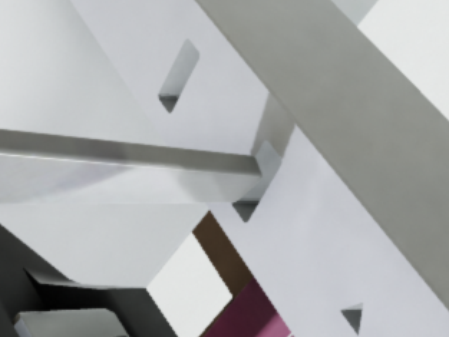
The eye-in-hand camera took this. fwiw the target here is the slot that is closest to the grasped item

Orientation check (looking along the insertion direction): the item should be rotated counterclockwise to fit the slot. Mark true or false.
True
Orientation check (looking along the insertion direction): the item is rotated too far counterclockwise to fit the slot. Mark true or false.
False
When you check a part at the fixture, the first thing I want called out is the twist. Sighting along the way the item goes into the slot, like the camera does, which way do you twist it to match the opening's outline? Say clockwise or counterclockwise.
counterclockwise
